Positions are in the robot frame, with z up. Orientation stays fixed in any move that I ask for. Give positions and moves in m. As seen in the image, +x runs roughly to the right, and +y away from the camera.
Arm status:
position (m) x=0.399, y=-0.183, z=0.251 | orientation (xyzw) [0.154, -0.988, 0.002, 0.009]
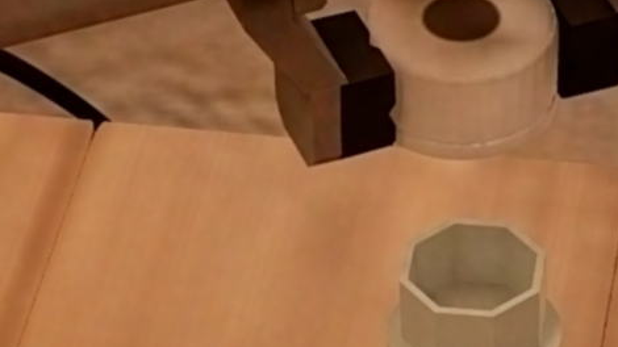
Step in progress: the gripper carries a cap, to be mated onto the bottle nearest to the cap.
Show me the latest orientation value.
[0.154, -0.988, 0.002, 0.009]
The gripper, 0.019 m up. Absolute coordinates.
x=0.399, y=-0.183, z=0.270
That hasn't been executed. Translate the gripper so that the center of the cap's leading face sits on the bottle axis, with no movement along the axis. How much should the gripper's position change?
x=0.001, y=0.001, z=0.000
